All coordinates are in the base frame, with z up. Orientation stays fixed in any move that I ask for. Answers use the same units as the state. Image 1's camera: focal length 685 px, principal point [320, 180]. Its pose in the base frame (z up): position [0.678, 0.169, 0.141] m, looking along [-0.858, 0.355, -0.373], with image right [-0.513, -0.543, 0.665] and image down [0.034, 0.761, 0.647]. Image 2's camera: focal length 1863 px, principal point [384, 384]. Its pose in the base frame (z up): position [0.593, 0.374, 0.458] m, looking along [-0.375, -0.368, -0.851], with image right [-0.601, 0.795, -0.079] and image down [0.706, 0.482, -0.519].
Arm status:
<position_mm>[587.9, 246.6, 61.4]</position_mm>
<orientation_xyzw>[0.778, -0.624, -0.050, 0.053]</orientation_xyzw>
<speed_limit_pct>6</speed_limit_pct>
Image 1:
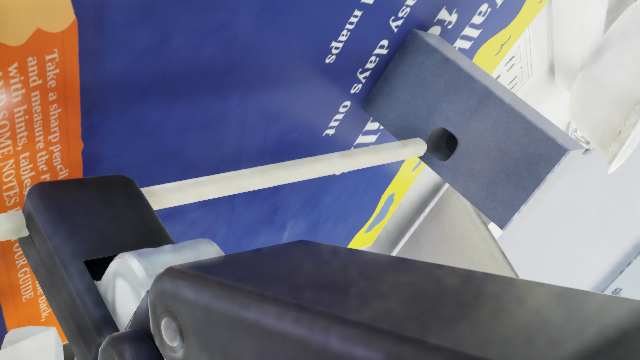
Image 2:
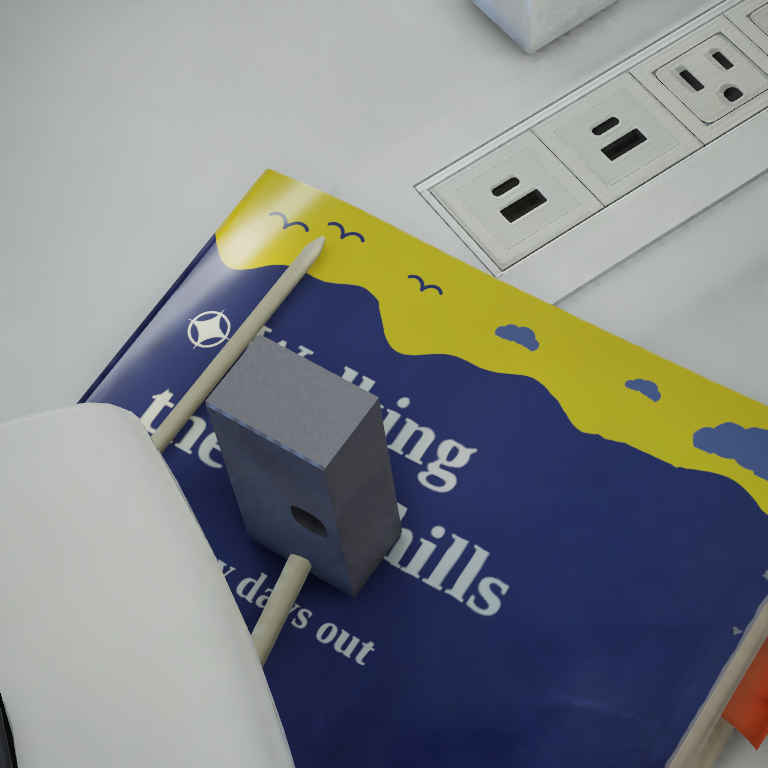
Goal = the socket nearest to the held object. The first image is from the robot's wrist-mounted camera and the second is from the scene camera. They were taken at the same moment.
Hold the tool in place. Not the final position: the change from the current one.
[0.0, 0.0, 0.0]
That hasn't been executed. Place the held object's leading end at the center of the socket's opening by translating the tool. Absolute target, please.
[580.1, 243.2, 64.2]
